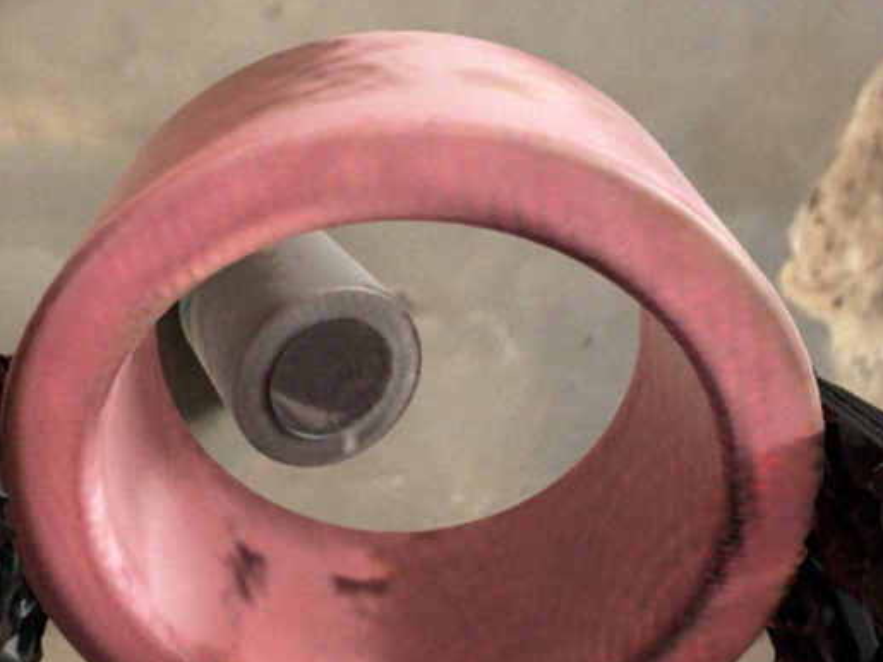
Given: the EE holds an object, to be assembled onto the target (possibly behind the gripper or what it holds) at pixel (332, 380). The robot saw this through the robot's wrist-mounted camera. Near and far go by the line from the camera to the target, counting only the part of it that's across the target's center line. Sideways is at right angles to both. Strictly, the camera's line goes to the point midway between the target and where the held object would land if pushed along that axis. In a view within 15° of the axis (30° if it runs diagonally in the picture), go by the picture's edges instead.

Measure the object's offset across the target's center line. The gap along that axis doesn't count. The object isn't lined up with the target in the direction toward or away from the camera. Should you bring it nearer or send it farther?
Farther
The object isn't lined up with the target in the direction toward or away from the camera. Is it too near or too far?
Too near
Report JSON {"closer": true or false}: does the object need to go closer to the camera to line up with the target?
{"closer": false}
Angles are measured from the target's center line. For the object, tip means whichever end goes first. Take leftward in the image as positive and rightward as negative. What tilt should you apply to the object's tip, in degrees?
21°
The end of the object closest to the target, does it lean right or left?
It leans right.
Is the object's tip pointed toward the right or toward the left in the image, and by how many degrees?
Toward the right, 21°
